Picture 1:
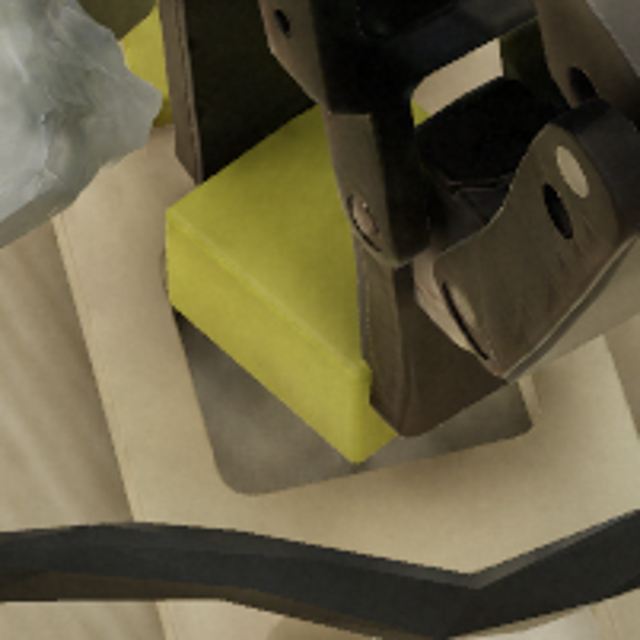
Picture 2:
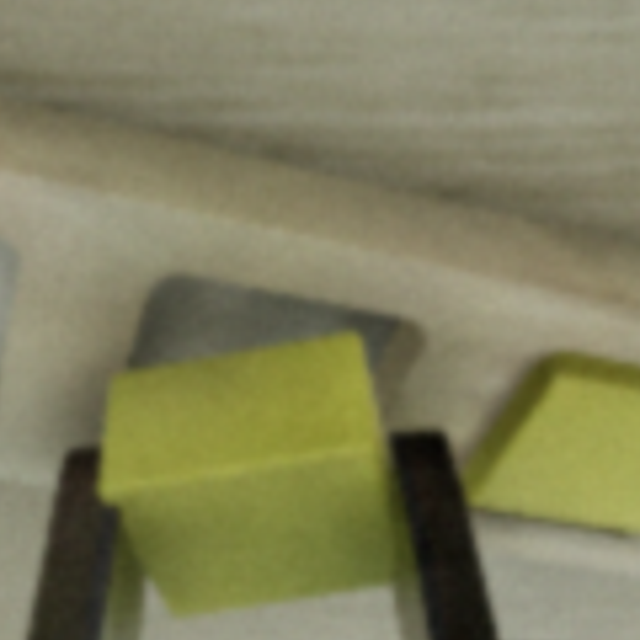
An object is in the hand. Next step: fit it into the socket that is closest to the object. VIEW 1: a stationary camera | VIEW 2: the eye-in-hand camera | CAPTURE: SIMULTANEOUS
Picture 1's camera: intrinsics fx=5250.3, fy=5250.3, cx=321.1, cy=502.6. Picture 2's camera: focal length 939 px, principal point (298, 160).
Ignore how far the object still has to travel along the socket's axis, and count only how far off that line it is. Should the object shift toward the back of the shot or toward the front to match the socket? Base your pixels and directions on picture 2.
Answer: Toward the front

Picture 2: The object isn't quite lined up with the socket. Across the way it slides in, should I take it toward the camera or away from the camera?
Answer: toward

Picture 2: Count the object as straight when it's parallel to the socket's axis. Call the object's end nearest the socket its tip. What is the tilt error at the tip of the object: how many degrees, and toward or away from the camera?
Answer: 3° toward the camera

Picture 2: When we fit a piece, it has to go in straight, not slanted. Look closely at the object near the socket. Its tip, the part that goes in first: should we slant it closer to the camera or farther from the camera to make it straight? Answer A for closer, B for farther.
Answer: B

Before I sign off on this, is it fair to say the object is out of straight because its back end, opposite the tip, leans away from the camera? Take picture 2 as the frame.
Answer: Yes

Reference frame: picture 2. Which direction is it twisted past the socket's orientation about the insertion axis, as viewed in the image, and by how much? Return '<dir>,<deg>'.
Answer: counterclockwise,29

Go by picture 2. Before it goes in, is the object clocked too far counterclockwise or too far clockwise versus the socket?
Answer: counterclockwise
